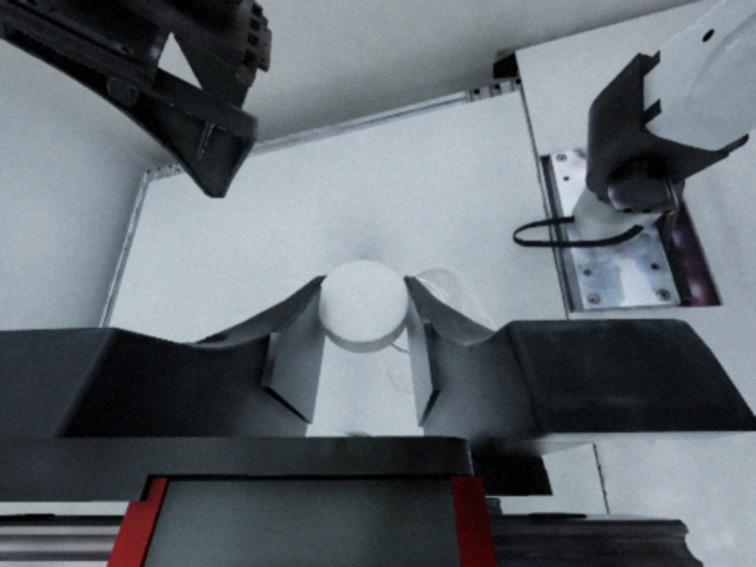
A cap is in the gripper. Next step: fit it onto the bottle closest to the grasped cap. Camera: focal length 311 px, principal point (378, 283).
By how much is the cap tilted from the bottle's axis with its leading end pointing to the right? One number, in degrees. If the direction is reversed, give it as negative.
-15

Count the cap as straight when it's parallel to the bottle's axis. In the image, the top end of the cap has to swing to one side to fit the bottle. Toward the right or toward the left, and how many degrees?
Toward the left, 15°

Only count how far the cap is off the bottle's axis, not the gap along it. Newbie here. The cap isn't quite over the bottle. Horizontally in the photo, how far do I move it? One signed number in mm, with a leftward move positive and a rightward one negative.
-17.4 mm

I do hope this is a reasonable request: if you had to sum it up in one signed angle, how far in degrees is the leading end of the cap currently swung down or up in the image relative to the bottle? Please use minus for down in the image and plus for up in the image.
-12°

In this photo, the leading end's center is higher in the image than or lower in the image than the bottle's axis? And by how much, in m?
0.0041 m lower

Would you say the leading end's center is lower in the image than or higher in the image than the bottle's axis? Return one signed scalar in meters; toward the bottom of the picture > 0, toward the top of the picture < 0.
0.0041
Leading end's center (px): (364, 310)
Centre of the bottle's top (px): (411, 310)
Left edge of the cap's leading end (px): (320, 308)
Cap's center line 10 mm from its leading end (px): (362, 300)
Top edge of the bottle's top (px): (410, 277)
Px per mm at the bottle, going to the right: 2.0
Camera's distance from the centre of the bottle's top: 15.6 cm
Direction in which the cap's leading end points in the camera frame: [0.02, 0.52, 0.86]
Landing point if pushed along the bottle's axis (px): (377, 320)
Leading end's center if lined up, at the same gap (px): (402, 298)
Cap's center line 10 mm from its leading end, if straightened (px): (356, 305)
